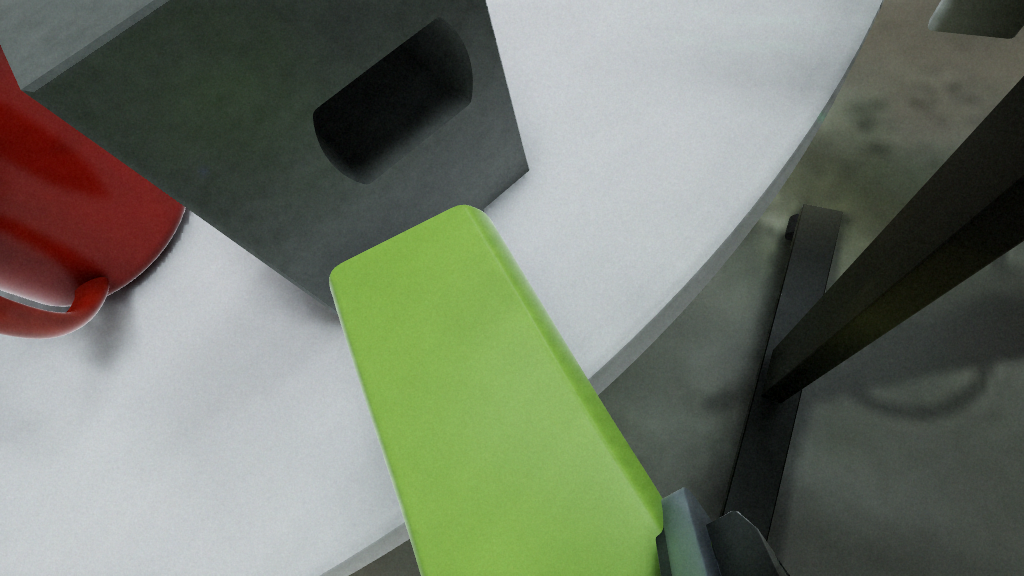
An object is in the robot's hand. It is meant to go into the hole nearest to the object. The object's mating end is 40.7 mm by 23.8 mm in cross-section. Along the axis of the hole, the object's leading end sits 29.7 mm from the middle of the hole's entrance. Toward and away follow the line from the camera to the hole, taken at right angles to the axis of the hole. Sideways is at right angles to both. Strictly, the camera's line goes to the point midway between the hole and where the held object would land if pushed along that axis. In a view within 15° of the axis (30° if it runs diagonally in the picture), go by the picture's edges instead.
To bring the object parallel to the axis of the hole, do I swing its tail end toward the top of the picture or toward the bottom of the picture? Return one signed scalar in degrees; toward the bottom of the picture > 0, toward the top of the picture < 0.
-16
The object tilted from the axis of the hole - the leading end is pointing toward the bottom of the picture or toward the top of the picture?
up
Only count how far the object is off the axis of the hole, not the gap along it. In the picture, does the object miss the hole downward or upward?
It misses downward in the picture.
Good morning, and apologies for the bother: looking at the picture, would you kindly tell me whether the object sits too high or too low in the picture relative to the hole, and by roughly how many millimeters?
Too low, by 22.8 mm
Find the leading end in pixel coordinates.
(415, 257)
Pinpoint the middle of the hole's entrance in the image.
(401, 106)
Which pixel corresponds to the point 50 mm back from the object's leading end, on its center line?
(512, 473)
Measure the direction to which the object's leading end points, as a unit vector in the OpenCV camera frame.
[-0.43, -0.82, 0.37]
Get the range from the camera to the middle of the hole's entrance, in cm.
12.7 cm
